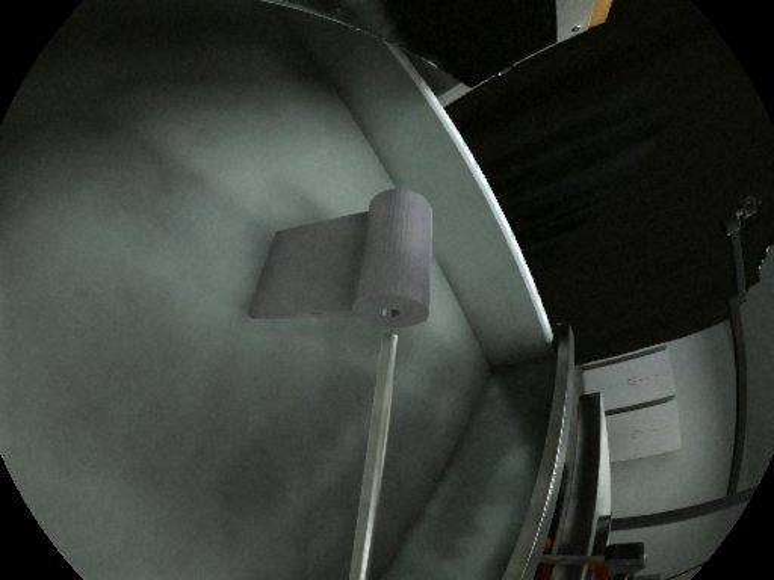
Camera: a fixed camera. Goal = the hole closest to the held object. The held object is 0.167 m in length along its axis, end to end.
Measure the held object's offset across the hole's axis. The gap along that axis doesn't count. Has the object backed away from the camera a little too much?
No
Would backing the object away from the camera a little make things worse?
No
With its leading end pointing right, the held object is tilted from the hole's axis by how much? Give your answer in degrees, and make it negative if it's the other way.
1
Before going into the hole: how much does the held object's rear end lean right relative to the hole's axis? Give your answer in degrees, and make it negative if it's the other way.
-1
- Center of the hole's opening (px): [390, 312]
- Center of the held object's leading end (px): [391, 334]
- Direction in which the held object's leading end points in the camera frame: [0.12, -0.87, 0.48]
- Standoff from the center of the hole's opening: 7.0 mm
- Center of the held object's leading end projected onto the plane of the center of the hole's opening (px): [393, 310]
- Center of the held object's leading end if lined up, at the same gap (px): [388, 336]
